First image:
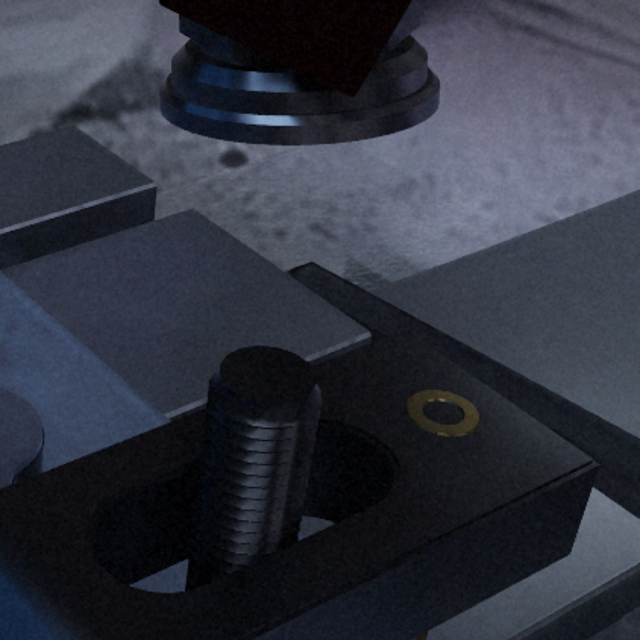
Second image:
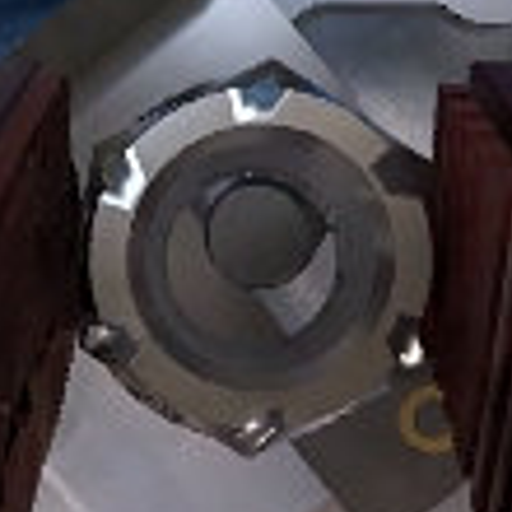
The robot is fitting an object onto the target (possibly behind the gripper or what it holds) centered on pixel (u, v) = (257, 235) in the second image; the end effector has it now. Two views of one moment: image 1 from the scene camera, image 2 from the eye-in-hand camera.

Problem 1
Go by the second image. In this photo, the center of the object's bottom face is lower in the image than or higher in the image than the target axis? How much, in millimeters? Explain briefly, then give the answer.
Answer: Leading end at x=251, y=260, target at x=257, y=235
Gap along the axis ≈ 36.6 mm
Pushed straight on, it lands at x=287, y=230
Its miss has a component of 5.6 px toward the top of the picture
Scale that way ≈ 7.89 px/mm
Offset = 5.6 / 7.89 = 0.7 mm
=> Higher, 0.7 mm
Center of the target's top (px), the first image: x=267, y=373
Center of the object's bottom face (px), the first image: x=297, y=101
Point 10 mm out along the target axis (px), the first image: x=277, y=309
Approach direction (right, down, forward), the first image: [-0.03, 0.82, 0.57]
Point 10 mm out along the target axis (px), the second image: x=246, y=242
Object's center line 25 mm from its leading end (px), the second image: x=261, y=257
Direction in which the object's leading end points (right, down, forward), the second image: [0.01, 0.10, 1.00]
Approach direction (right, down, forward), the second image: [0.16, -0.01, 0.99]
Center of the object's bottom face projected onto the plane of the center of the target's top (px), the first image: x=261, y=356
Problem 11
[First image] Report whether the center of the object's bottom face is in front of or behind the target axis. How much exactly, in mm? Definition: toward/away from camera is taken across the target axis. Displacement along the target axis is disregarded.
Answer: Behind, 3.8 mm
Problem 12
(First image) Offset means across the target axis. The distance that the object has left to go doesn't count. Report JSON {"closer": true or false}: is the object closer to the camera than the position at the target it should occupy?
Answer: {"closer": false}
